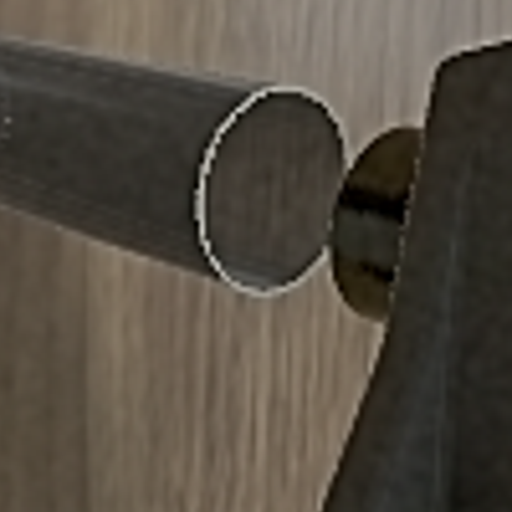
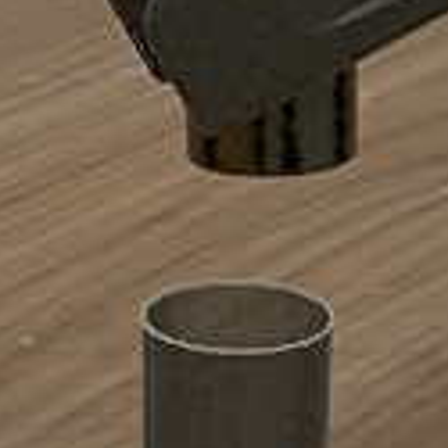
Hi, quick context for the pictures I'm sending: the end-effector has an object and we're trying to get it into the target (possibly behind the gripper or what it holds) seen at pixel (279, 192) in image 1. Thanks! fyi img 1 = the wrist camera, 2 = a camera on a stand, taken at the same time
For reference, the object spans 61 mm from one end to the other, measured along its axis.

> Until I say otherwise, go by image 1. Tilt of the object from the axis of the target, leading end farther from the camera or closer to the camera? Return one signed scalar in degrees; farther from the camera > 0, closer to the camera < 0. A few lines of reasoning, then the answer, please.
Leading end at (391, 223)
10 mm back along its center line: (494, 249)
If it were straight, that would be at (490, 247)
The difference has a component of 4.6 px farther from the camera
At about 7.88 px/mm, that's 4.6 / 7.88 = 0.6 mm
Its rear end leans asin(0.6 / 10) = 3° that way, so its leading end points closer to the camera
=> -3
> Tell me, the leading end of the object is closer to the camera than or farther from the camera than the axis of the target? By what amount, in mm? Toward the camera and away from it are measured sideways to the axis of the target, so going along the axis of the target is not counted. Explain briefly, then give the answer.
Image 1: leading end at (391, 223), target at (279, 192)
Image 2: leading end at (271, 156), target at (237, 314)
Let g be the gap along the axis, d the offset away from image 1's camera, and s the offset downward in image 1
s ≈ 0.2 mm
In image 1 it looks 9.2 mm out along the axis: 0.71 g + 0.71 d = 9.2
In image 2 it looks 2.9 mm across the axis (right is positive): -0.65 d + 0.76 s = 2.9
Solving: g = 17.2 mm, d = -4.2 mm
=> 4.2 mm closer
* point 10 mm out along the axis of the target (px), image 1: (360, 212)
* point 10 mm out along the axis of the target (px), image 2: (239, 217)
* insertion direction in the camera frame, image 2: [0.03, 0.92, 0.38]
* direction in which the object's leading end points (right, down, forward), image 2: [0.06, 0.94, 0.34]
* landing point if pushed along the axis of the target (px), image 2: (267, 326)
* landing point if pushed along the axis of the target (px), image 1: (246, 186)
